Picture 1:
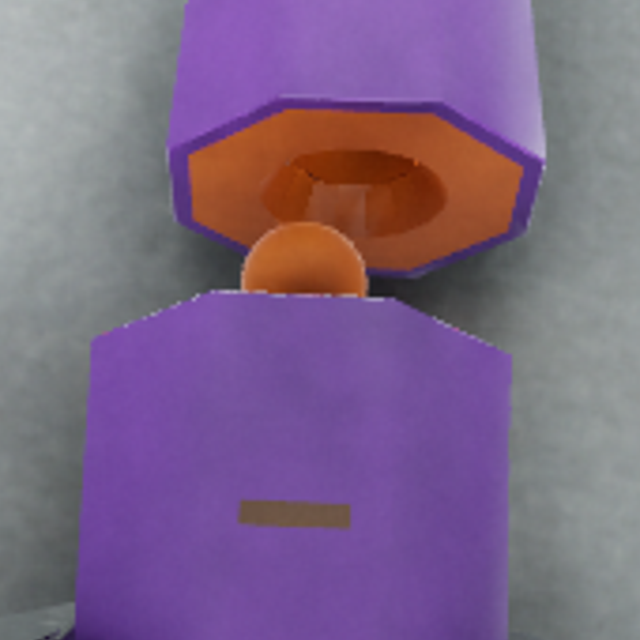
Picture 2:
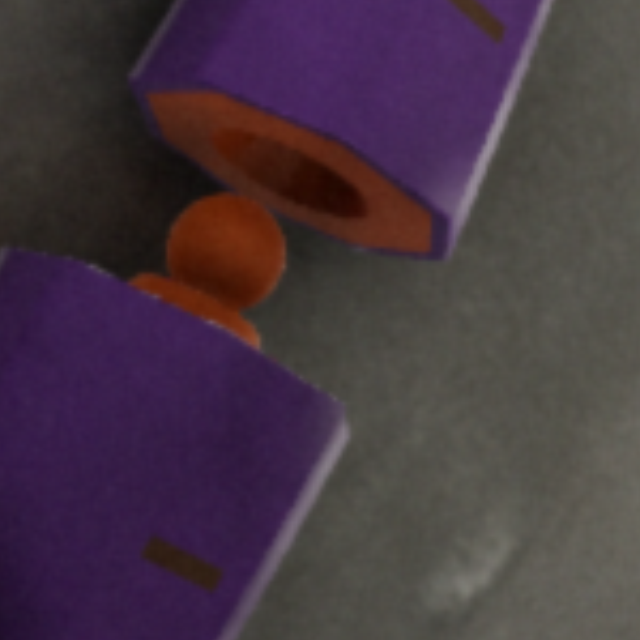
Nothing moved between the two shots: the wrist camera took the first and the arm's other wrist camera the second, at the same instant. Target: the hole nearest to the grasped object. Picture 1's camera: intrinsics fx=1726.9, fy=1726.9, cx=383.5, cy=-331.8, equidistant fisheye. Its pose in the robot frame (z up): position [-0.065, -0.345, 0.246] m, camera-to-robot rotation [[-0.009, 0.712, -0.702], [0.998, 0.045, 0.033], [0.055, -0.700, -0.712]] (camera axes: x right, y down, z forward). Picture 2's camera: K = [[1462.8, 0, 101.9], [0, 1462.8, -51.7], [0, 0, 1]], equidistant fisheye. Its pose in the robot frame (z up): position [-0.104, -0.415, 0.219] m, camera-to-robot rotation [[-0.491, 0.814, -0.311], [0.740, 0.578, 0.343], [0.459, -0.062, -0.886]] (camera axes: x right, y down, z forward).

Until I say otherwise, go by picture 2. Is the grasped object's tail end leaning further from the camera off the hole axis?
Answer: No
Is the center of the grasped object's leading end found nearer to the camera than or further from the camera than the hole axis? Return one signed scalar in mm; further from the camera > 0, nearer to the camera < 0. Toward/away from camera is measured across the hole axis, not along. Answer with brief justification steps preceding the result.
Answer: Picture 2: leading end at (252,202), hole at (290,174)
Picture 1: leading end at (306,229), hole at (353,194)
Let g be the gap along the axis, d the offset away from picture 2's camera, and s the offset to the right in picture 2
s ≈ -2.0 mm
In picture 2 it looks 4.0 mm out along the axis: 0.97 g + 0.26 d = 4.0
In picture 1 it looks -4.2 mm across the axis (right is positive): 0.5 d + 0.86 s = -4.2
Solving: g = 5.5 mm, d = -5.0 mm
Answer: -5.0
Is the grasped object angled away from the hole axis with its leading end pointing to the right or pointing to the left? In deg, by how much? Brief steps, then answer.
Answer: Leading end at (252,202)
30 mm back along its center line: (100,488)
If it were straight, that would be at (96,486)
The difference has a component of 4.5 px to the right
At about 11.2 px/mm, that's 4.5 / 11.2 = 0.4 mm
Its tail end leans asin(0.4 / 30) = 1° that way, so its leading end points to the left
Answer: Left, 1 degree
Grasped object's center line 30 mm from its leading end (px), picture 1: (294,545)
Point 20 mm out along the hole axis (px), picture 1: (349,393)
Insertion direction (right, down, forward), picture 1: [0.01, -0.70, 0.72]
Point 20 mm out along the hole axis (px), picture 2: (194,354)
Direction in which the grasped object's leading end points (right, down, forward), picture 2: [0.47, -0.81, 0.36]
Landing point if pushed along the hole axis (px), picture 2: (278,152)
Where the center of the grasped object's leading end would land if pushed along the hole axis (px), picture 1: (308,177)
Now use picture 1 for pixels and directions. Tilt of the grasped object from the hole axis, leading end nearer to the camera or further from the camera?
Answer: Further
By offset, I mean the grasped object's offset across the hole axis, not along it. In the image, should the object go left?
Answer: No
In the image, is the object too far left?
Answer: Yes
